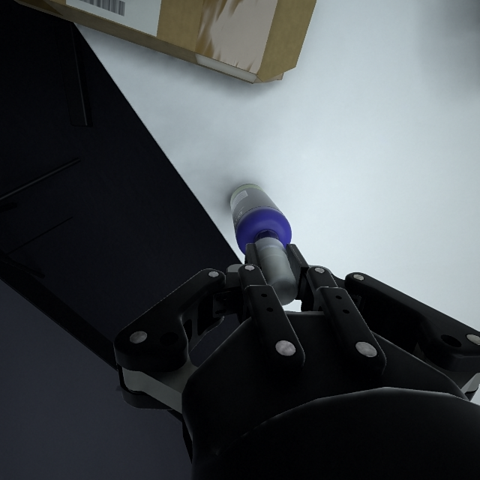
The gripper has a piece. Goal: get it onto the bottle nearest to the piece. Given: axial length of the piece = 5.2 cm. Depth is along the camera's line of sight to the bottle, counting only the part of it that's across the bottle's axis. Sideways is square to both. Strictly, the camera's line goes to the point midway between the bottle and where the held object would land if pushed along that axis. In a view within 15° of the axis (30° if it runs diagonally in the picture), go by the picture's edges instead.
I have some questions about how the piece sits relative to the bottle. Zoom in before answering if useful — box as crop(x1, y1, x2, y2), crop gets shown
crop(200, 220, 300, 320)
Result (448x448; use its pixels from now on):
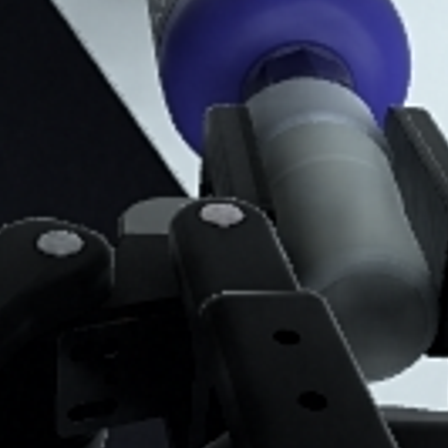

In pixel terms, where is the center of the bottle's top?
(308, 120)

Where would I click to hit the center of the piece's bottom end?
(301, 148)

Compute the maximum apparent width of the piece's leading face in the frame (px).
155 px

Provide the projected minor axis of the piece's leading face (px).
138 px

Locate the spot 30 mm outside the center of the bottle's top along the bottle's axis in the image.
(344, 200)

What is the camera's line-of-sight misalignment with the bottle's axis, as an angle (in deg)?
26 degrees

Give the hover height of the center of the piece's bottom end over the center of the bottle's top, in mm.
16.6 mm

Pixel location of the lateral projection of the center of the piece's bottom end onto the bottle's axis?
(327, 161)

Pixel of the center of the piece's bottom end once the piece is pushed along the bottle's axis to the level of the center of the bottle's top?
(284, 108)

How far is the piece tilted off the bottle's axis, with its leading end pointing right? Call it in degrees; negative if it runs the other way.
+1

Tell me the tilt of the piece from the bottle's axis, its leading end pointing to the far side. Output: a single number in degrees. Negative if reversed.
+1

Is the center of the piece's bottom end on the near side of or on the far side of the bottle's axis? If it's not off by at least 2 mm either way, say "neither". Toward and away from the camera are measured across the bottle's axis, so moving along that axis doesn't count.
Near side
